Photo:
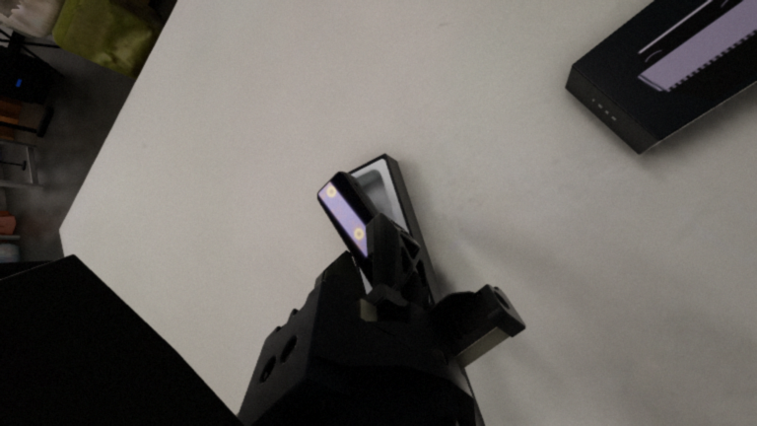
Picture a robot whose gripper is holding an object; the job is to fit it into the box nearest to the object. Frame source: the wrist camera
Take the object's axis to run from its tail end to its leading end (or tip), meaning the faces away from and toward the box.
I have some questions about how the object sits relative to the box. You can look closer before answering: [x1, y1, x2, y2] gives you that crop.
[260, 100, 500, 340]
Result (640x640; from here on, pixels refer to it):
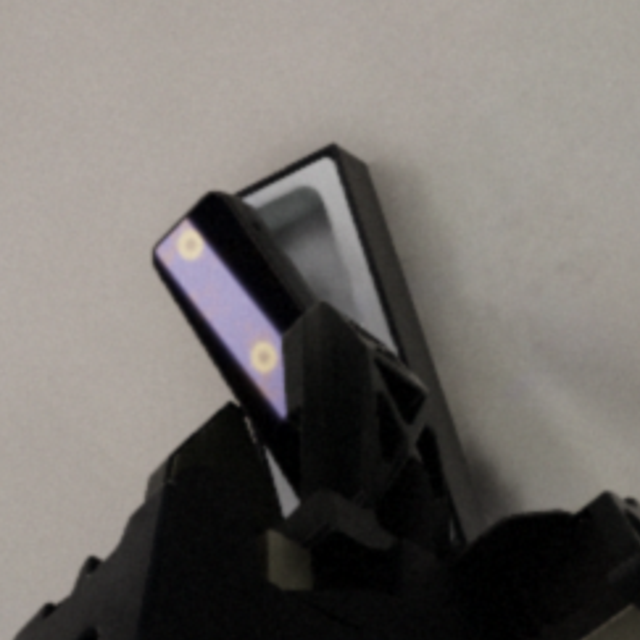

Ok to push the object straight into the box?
No. Swing the object's tail end 3.3° up in the image, pivoting on its leading end. Roll it 17.6° clockwise, as seen from its tail end. Then push it straight in.
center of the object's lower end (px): [306, 360]
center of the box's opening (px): [314, 363]
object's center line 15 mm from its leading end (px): [275, 363]
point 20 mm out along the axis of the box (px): [274, 362]
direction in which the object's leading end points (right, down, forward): [0.45, 0.03, 0.89]
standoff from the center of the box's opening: 5.2 mm
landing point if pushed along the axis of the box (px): [316, 361]
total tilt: 3.3°
